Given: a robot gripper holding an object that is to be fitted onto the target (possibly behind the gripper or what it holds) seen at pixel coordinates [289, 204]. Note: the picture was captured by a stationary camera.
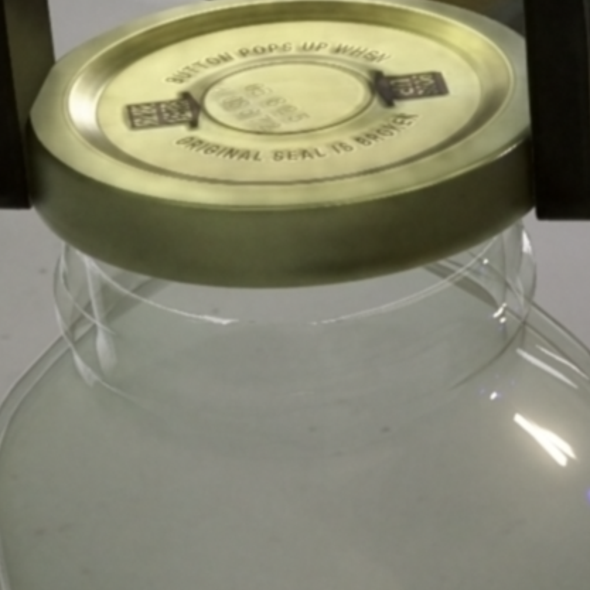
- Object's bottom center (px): (293, 170)
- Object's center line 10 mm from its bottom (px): (288, 96)
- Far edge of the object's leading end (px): (286, 63)
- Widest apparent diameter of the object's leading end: 528 px
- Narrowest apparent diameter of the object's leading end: 226 px
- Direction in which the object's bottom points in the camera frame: [0.06, 0.91, 0.42]
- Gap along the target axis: 5.1 mm
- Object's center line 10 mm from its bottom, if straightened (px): (289, 100)
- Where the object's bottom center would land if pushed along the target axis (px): (296, 205)
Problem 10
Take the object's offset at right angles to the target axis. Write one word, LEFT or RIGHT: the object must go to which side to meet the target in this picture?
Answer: LEFT
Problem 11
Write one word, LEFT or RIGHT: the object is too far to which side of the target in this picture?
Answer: RIGHT
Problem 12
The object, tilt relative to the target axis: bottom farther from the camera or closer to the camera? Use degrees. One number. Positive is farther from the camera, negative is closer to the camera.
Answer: -5
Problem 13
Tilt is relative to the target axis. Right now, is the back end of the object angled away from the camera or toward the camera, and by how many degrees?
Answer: Away from the camera, 5 degrees
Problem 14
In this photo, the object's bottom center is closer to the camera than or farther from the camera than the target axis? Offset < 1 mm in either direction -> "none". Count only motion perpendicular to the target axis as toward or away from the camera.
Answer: none
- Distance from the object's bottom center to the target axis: 0.9 mm
